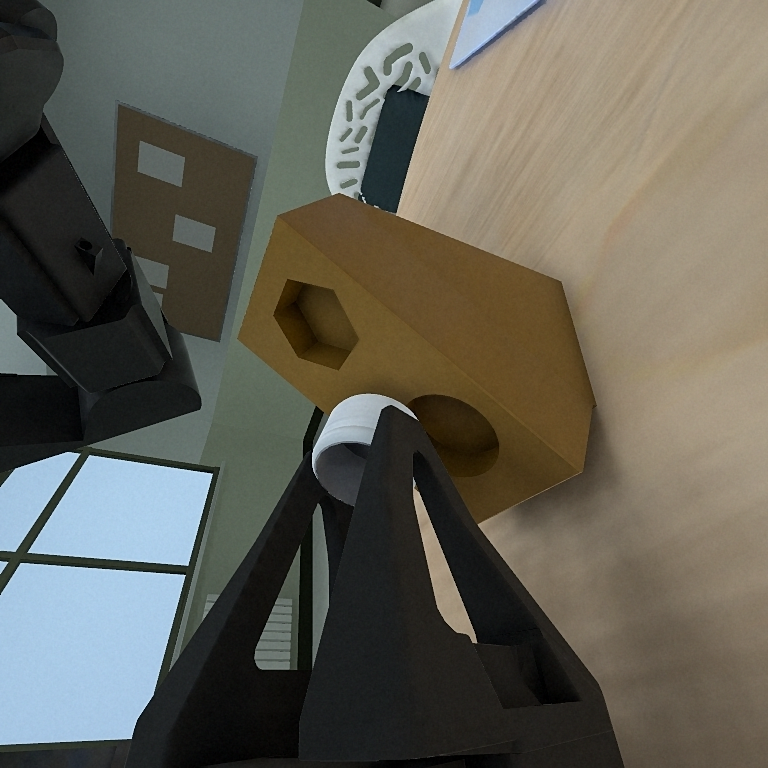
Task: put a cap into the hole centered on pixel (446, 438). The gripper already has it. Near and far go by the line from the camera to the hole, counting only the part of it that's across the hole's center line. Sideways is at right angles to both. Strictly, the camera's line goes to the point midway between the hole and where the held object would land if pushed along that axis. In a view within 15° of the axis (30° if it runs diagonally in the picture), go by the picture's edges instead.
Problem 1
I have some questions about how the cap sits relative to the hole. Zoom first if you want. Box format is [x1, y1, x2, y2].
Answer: [220, 200, 580, 560]
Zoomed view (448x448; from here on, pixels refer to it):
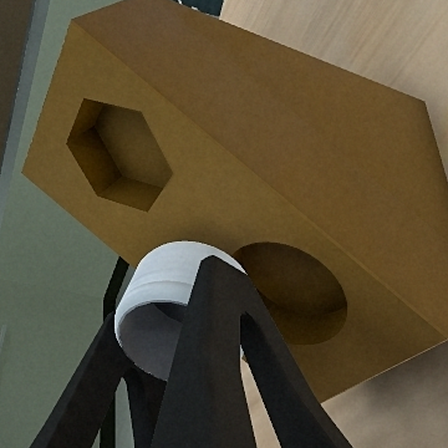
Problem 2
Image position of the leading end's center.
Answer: (195, 285)
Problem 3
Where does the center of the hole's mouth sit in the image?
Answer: (282, 296)
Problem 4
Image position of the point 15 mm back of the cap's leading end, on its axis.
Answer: (182, 325)
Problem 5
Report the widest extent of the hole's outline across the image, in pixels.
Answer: 133 px
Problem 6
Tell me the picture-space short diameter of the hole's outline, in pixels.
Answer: 92 px
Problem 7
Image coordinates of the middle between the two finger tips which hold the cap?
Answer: (175, 294)
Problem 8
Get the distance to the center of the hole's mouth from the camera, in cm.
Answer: 13.9 cm
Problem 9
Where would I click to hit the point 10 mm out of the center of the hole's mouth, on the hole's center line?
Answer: (268, 320)
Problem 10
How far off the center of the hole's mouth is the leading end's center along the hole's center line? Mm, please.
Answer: 8 mm
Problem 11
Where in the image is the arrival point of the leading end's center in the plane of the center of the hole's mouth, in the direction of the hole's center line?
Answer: (208, 268)
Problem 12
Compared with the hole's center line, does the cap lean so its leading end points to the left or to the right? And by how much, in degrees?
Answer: left, 14°
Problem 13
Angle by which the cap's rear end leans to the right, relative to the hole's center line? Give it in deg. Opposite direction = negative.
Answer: 14
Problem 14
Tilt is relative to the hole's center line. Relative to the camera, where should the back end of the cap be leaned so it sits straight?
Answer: Away from the camera
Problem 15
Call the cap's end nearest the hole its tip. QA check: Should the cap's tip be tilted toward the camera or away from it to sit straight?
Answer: The tip should be tilted 7° toward the camera.
